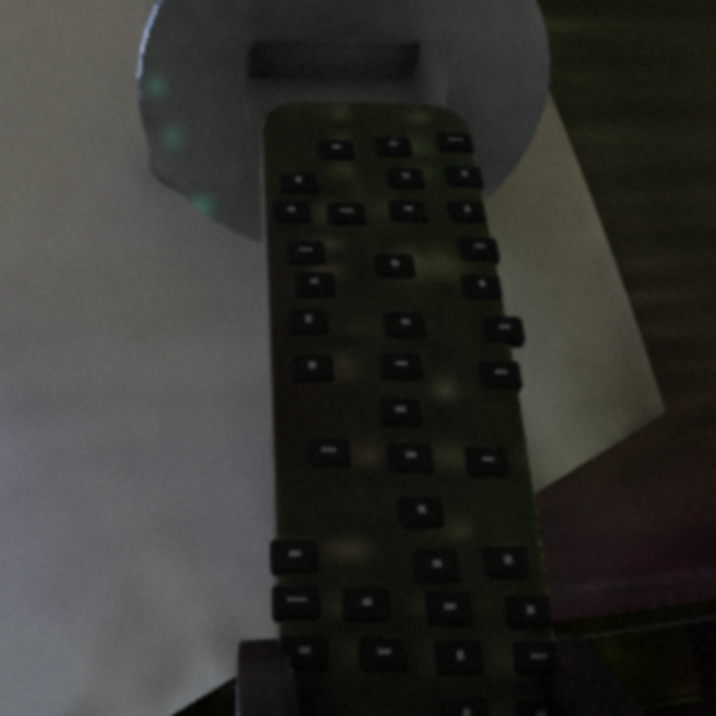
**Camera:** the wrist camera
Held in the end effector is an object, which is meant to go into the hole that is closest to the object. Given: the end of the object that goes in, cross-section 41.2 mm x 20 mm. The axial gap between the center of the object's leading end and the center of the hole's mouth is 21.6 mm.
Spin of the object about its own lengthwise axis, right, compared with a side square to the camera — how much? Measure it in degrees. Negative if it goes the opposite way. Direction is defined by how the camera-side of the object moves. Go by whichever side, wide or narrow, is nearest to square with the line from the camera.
9.9

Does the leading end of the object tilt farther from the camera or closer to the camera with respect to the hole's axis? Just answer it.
Closer

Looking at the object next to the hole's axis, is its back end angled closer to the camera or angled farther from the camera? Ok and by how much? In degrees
Farther, 13.7°

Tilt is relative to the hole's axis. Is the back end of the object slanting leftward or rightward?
It slants leftward.

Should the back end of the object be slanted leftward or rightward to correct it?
It should be slanted rightward.

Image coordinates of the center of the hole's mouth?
(348, 87)

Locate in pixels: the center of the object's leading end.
(360, 131)

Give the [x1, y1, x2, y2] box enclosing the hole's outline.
[245, 38, 452, 134]

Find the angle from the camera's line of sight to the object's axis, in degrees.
42.9°

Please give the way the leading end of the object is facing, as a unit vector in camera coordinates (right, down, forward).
[-0.01, -0.92, 0.38]
